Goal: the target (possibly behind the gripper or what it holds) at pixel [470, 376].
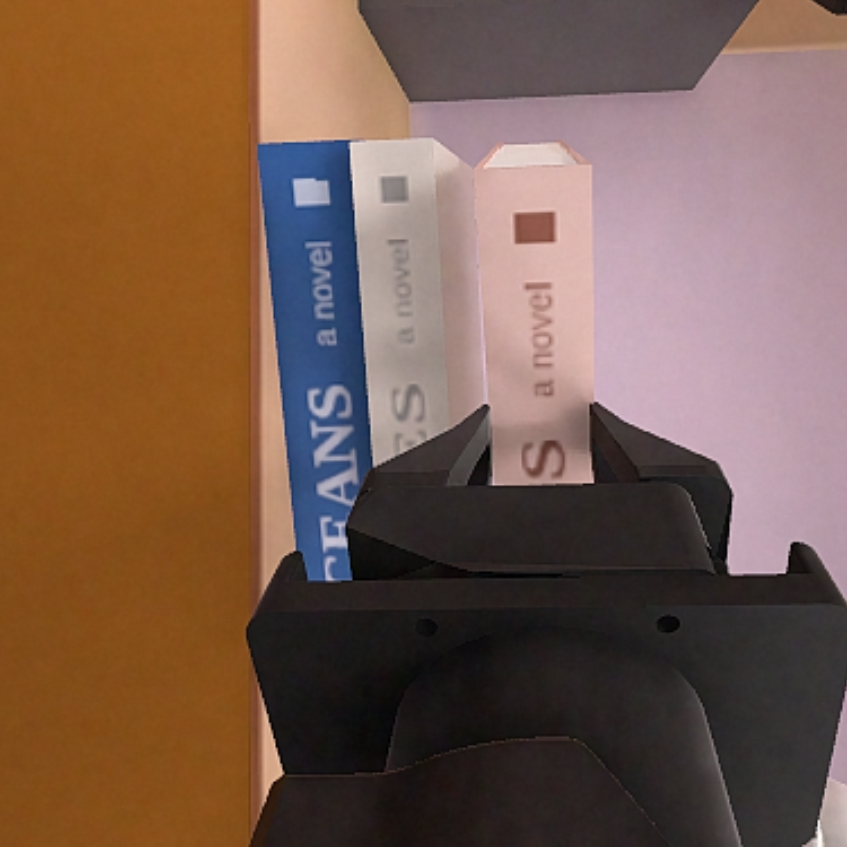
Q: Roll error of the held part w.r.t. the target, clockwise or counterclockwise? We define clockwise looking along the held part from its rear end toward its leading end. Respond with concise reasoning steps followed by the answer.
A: Across its leading end, its midline runs from (490, 151) to (514, 580)
Matched to the target, that would run from (492, 152) to (513, 607)
So it's rolled about 9° counterclockwise
So: counterclockwise
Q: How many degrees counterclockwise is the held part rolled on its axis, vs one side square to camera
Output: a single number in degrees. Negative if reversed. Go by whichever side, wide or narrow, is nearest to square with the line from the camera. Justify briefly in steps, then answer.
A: Across its leading end, its midline runs from (490, 151) to (514, 580)
Square to the camera, that would run from (498, 170) to (510, 655)
So it's rolled about 28° counterclockwise
So: 28
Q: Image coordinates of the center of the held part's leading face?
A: (503, 390)
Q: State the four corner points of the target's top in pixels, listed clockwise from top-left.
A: (432, 136), (473, 168), (489, 499), (465, 710)
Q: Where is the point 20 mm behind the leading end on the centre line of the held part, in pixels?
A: (543, 389)
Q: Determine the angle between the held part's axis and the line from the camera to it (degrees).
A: 87
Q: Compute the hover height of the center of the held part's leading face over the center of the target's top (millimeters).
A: 18.8
